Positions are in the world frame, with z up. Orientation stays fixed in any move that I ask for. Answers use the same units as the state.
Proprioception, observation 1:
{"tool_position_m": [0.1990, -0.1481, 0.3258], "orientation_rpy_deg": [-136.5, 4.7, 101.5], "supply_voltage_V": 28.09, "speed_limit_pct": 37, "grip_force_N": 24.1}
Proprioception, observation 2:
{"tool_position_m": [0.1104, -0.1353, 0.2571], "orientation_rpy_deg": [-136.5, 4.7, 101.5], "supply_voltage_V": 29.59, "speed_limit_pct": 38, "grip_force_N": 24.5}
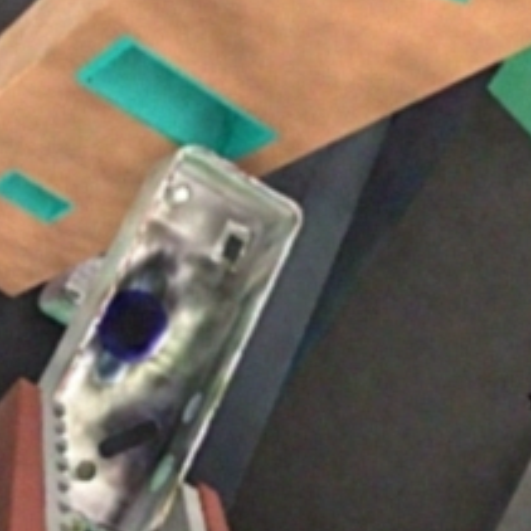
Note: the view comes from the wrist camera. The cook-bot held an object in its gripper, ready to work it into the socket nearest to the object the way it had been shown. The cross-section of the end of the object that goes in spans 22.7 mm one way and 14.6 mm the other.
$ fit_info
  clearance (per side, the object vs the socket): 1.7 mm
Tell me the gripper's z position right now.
0.2571
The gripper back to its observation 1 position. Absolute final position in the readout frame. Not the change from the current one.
[0.1990, -0.1481, 0.3258]
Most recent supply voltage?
29.59 V
